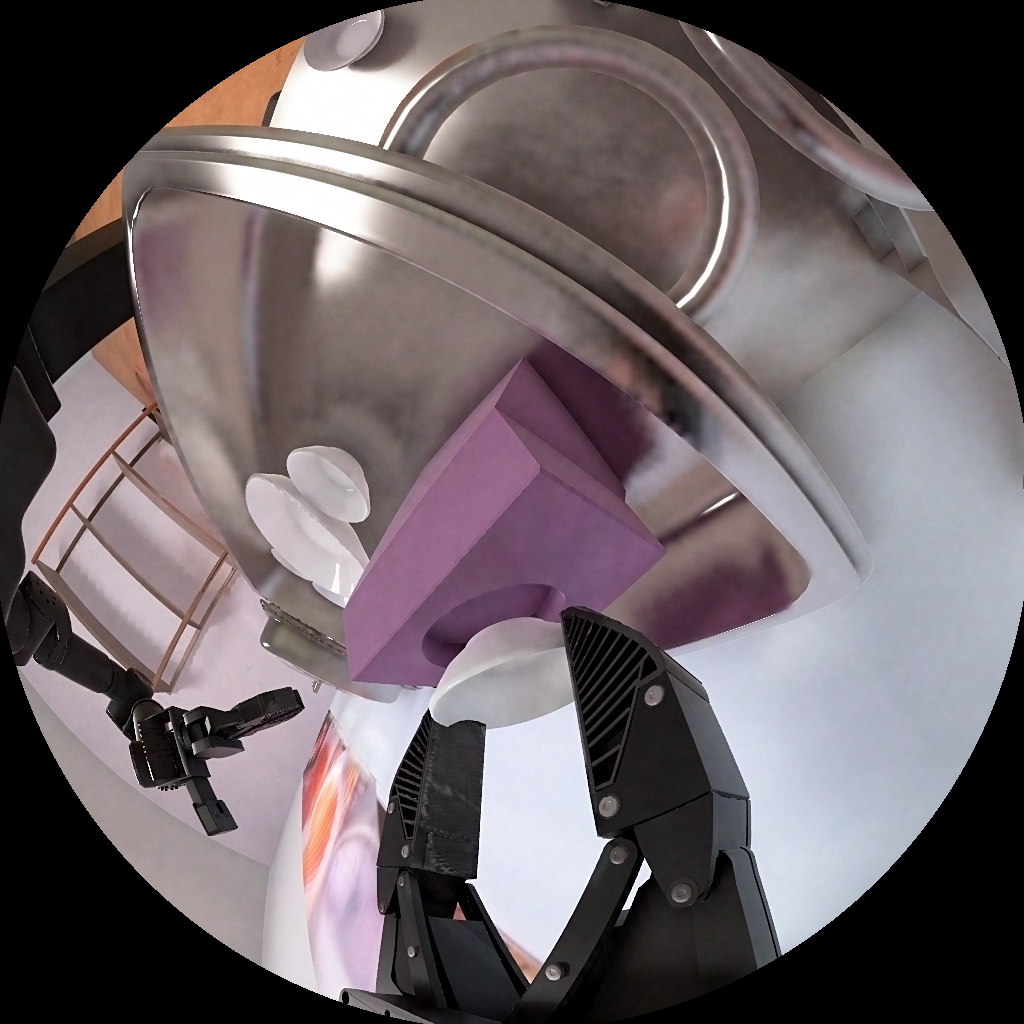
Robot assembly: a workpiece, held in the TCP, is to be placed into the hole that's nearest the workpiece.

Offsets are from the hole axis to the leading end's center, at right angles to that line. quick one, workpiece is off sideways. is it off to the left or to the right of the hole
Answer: to the right

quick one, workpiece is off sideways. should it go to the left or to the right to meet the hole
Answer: to the left

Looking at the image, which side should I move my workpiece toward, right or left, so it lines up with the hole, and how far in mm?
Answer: Left, 2.5 mm

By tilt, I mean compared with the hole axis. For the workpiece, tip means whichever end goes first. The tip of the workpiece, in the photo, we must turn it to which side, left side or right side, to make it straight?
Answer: left

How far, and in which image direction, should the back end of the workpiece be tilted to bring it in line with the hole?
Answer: 4° to the right

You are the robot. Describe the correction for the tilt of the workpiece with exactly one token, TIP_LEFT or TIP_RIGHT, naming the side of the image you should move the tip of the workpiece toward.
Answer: TIP_LEFT

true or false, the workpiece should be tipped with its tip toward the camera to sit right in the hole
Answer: true
